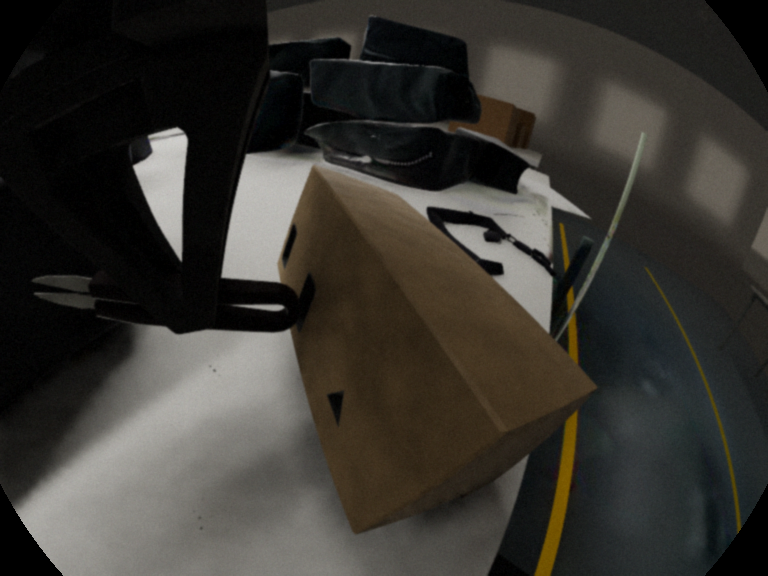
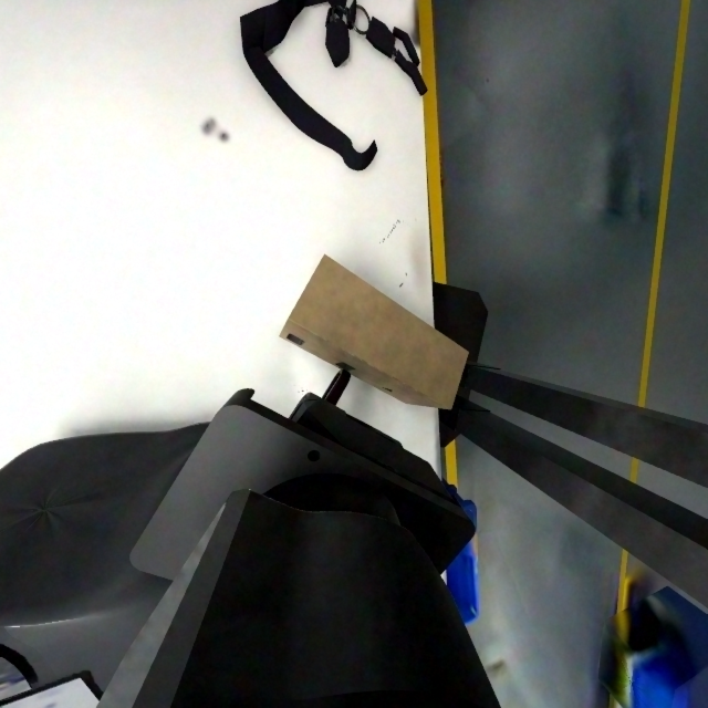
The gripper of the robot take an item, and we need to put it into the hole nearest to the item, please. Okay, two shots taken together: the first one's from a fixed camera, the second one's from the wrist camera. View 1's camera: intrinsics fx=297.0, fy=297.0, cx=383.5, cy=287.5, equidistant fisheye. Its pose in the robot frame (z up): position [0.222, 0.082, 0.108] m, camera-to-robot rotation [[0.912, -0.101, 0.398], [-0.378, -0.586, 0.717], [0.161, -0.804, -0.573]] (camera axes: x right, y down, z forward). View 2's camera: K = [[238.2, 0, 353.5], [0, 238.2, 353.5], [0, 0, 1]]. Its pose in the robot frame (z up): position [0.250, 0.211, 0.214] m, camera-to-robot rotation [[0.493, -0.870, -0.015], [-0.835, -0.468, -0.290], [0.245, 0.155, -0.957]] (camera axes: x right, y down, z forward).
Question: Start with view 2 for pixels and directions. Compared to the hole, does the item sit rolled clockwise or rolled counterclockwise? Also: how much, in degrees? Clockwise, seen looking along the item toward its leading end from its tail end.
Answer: counterclockwise, 1°
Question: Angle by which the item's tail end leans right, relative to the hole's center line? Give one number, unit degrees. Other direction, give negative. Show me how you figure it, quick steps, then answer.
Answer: Leading end at (346, 370)
20 mm back along its center line: (332, 393)
If it were straight, that would be at (335, 394)
The difference has a component of 2.9 px left
At about 1.36 px/mm, that's 2.9 / 1.36 = 2.1 mm
Its tail end leans asin(2.1 / 20) = 6° that way, so its leading end points right
Answer: -6
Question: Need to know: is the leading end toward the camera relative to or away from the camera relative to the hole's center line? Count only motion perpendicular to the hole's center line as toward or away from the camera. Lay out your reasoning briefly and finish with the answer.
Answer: View 2: leading end at (346, 370), hole at (345, 366)
View 1: leading end at (299, 309), hole at (303, 302)
Let g be the gap along the axis, d the offset away from view 2's camera, and s the offset to the right in view 2
s ≈ 2.4 mm
In view 2 it looks 2.2 mm out along the axis: 0.98 g + 0.21 d = 2.2
In view 1 it looks 2.4 mm across the axis (down is positive): 0.94 d + 0.33 s = 2.4
Solving: g = 1.9 mm, d = 1.7 mm
Answer: away
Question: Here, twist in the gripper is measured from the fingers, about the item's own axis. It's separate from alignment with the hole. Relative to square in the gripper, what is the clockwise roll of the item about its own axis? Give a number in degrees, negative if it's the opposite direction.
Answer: 1
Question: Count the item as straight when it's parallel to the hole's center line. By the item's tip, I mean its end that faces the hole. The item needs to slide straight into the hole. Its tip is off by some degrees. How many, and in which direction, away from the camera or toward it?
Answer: 7 degrees, toward the camera.
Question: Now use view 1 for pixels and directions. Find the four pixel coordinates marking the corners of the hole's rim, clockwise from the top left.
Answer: (309, 271), (315, 291), (299, 333), (294, 312)
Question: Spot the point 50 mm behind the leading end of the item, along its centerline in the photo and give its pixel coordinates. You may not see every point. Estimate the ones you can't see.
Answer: (154, 299)
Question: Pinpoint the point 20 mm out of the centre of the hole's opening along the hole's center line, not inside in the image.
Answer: (247, 294)
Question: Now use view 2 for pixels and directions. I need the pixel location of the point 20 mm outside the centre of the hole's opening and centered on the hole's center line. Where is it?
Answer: (333, 391)
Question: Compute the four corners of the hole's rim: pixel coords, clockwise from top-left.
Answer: (334, 364), (342, 362), (356, 369), (346, 370)
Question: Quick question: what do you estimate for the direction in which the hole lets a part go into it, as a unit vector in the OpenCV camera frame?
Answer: [0.40, -0.88, 0.27]
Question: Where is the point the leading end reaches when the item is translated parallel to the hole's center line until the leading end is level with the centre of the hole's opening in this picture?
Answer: (347, 368)
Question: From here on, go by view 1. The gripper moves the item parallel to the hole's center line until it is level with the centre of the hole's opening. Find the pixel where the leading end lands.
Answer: (304, 309)
